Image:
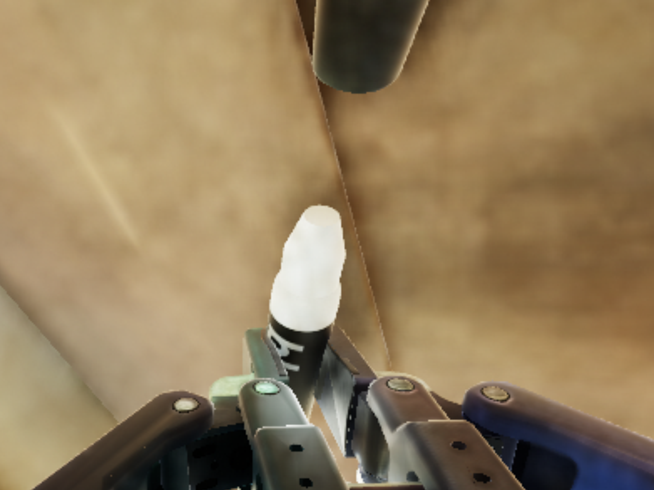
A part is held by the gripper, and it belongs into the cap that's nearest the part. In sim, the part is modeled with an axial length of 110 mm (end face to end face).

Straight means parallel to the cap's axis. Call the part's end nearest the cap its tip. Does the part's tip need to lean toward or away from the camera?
It needs to lean toward the camera.
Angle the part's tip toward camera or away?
toward
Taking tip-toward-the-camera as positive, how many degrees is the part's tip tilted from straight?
-9.6 degrees
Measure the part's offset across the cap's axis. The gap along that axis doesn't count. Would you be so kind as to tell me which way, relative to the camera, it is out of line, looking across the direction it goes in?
Toward the camera
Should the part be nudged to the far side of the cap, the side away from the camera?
Yes
